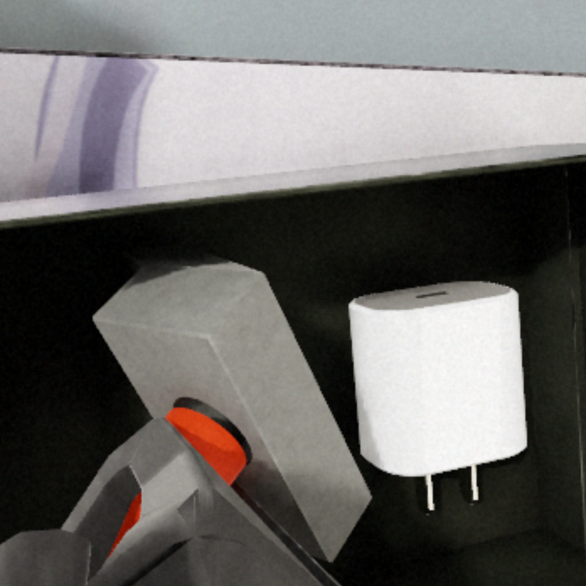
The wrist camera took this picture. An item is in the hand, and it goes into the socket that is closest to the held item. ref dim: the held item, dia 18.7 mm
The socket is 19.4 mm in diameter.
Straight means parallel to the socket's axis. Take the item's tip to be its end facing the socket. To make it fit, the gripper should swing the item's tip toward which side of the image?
Right
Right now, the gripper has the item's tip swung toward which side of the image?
Left
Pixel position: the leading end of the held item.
(206, 439)
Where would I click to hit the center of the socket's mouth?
(211, 432)
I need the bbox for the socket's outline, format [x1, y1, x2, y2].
[172, 396, 252, 466]
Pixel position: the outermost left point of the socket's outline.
(174, 400)
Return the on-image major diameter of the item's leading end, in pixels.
93
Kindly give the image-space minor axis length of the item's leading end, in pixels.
37
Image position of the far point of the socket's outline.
(199, 447)
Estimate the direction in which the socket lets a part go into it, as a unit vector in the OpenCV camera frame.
[0.57, -0.59, 0.57]
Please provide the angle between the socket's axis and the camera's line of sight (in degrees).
66
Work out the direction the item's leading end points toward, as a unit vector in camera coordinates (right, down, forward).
[0.52, -0.64, 0.57]
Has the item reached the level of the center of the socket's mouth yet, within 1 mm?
Yes
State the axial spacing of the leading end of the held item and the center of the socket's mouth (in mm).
1
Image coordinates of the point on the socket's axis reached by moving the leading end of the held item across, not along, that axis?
(209, 434)
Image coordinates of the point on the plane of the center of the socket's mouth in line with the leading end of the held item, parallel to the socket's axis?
(208, 436)
